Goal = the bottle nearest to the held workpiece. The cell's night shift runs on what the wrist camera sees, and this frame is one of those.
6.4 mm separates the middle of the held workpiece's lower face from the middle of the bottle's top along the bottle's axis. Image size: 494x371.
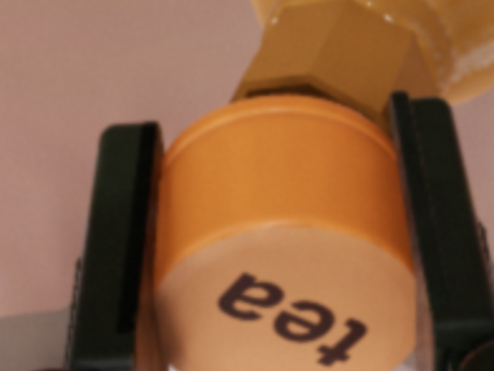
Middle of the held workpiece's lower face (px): (280, 185)
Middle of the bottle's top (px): (309, 151)
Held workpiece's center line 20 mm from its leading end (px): (287, 316)
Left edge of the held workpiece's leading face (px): (159, 158)
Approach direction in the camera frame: [0.36, -0.56, 0.75]
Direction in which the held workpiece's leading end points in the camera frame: [-0.01, -0.57, 0.82]
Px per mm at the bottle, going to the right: 7.8
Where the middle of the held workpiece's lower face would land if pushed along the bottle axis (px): (296, 151)
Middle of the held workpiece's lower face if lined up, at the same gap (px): (293, 186)
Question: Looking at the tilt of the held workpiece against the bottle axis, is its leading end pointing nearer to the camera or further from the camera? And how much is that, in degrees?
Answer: Further, 8°
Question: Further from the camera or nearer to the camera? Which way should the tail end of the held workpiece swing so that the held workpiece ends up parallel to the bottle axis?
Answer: Further
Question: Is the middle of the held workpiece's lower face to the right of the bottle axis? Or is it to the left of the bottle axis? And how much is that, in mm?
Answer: Left, 1.5 mm
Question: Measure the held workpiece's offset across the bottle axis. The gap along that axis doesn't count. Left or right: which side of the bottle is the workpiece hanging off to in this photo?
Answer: left
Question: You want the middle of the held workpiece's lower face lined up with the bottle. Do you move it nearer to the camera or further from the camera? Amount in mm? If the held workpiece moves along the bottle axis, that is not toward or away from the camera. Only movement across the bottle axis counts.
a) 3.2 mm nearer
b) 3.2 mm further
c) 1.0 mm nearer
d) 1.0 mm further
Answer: c
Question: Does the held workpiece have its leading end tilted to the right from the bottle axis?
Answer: No
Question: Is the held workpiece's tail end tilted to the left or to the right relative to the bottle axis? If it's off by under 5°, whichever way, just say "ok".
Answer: Right
